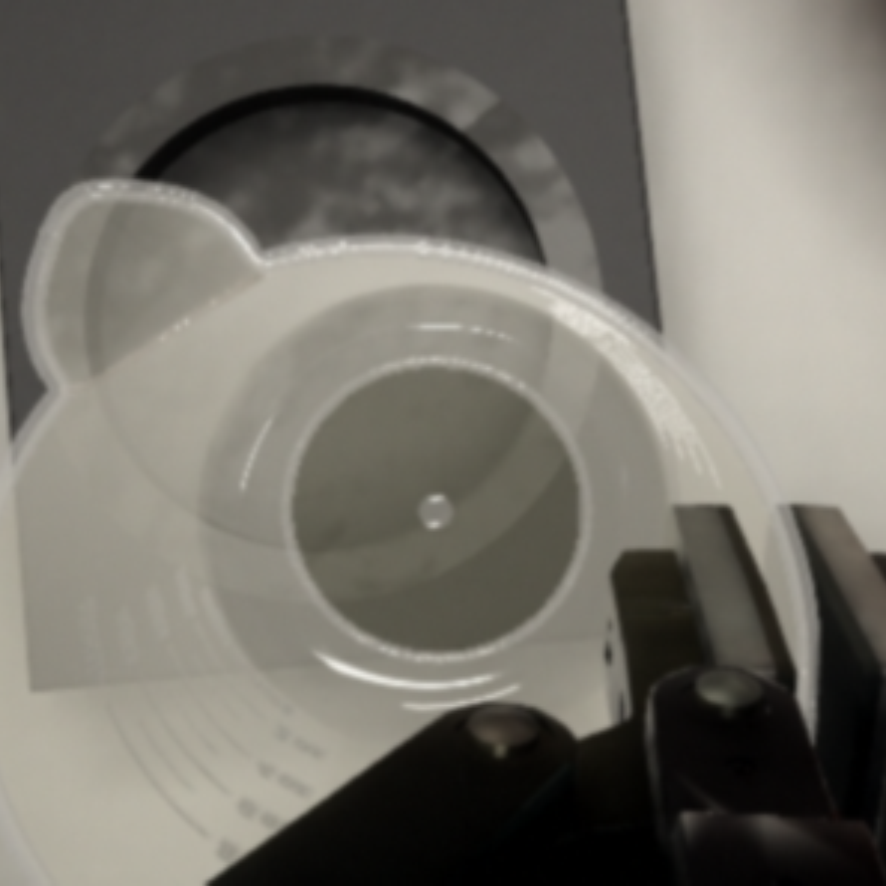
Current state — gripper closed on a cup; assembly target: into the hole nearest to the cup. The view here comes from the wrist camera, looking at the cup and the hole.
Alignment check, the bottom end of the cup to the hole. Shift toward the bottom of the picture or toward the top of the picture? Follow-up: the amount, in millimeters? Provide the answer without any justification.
Up, 30 mm
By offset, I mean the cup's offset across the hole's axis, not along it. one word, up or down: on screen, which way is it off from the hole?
down
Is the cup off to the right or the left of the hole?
It's off to the right.
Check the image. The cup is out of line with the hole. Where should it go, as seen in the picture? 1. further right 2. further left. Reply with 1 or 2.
2
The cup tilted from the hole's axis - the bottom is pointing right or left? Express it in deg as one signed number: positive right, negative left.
+1.2
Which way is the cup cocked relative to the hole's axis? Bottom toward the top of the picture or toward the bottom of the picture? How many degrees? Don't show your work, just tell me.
Up, 10.5°
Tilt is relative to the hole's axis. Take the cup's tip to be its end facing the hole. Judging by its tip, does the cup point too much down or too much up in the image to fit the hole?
up
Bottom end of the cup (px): (436, 510)
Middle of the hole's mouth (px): (316, 315)
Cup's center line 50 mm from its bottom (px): (410, 586)
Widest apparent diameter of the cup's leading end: 380 px
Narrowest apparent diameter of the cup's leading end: 371 px
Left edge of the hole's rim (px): (84, 316)
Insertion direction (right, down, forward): [0.04, 0.07, 1.00]
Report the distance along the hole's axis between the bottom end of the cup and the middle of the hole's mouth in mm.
Can't tell exactly when looking along the axis: about 0 to 15 mm. A side view would help.
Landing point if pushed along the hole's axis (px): (437, 510)
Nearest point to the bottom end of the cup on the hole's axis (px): (311, 309)
